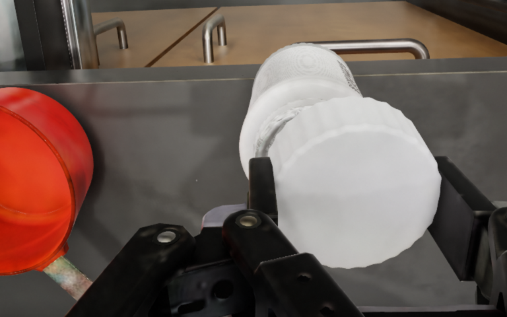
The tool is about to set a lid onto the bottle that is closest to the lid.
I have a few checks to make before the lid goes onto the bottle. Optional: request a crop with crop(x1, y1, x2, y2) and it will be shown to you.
crop(217, 0, 507, 290)
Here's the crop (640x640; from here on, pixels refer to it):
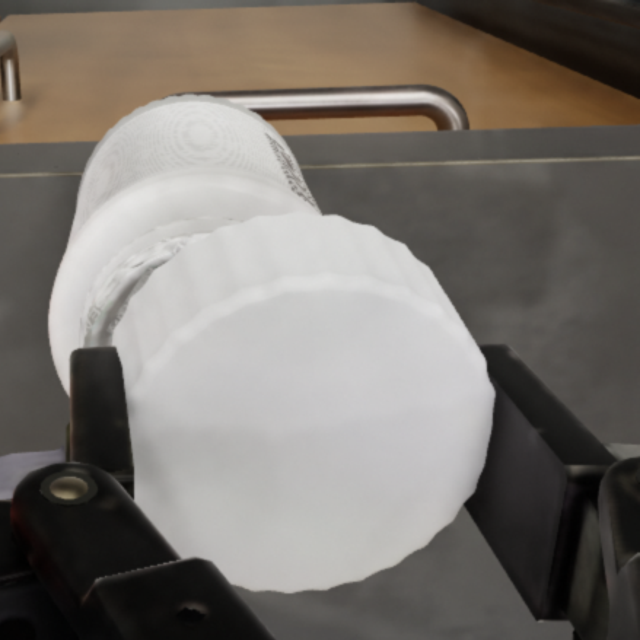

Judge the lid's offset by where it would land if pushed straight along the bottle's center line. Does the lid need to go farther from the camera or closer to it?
Farther from the camera, by 0.7 mm.

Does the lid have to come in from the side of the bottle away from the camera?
No

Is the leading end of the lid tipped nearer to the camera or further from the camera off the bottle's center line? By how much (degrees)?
nearer, 8.8 degrees

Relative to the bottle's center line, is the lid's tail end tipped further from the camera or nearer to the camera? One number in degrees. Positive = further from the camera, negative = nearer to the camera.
8.8

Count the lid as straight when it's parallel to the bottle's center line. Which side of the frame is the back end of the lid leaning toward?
Right

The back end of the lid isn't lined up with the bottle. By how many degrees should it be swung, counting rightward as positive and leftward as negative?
-3.6°
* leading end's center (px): (280, 375)
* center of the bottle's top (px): (208, 360)
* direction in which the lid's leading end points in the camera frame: [-0.04, -0.49, 0.87]
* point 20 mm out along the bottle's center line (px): (214, 413)
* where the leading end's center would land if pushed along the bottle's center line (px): (272, 344)
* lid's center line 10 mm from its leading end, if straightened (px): (287, 403)
